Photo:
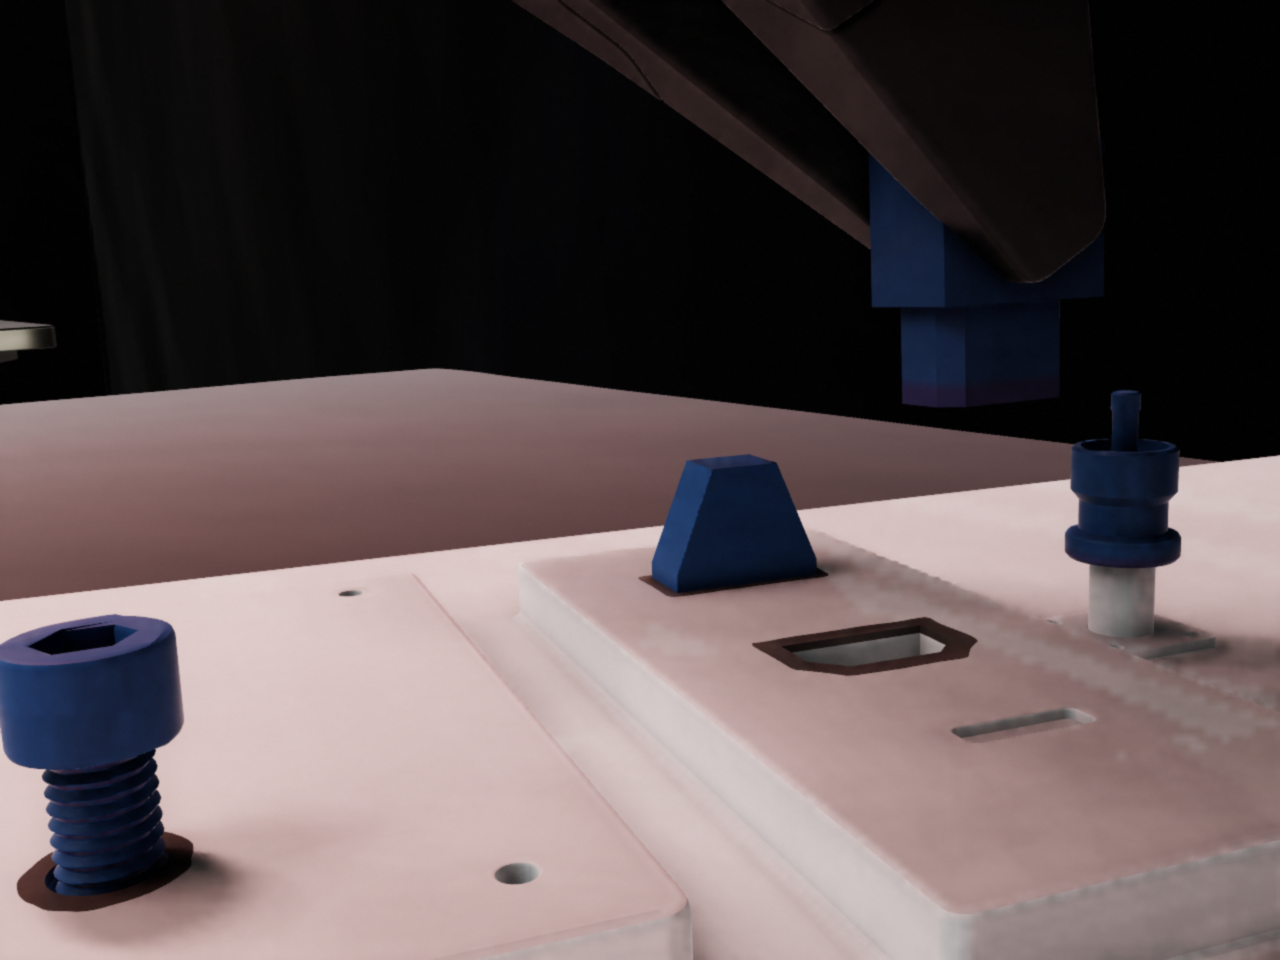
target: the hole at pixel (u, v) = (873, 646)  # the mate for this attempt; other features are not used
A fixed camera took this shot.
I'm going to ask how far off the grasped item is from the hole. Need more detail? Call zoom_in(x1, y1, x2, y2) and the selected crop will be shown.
zoom_in(630, 150, 1280, 800)
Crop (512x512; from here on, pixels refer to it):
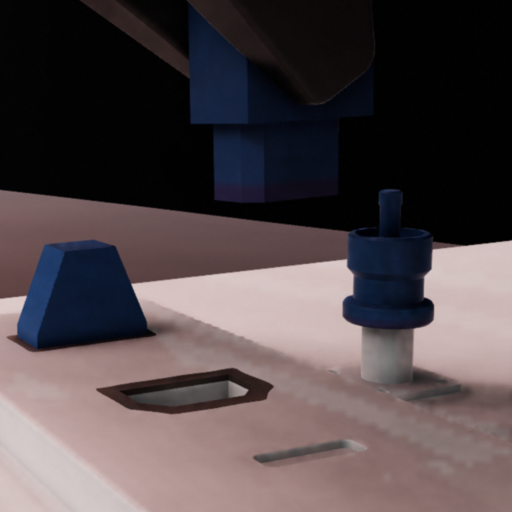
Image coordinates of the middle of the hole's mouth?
(191, 391)
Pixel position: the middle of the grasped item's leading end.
(281, 196)
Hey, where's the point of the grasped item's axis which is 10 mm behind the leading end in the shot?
(281, 122)
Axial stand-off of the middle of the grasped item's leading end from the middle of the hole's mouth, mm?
28 mm
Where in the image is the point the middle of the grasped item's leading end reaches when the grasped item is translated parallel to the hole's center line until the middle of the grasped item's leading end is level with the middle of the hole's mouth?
(280, 398)
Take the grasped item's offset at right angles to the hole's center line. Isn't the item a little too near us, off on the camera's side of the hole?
Yes
